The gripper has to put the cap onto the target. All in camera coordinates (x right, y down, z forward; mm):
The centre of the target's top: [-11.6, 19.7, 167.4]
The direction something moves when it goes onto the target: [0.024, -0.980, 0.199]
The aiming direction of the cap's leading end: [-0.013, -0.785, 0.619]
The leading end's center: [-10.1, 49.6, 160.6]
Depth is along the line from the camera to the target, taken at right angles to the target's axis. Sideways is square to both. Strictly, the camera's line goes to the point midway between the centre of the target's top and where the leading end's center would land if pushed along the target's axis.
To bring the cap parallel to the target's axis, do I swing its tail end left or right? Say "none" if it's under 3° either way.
none

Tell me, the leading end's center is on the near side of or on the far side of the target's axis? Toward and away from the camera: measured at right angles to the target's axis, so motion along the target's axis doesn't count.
Near side

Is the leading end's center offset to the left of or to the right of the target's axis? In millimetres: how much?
Right, 2 mm

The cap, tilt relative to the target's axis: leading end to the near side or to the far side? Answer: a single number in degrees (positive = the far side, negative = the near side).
26.9
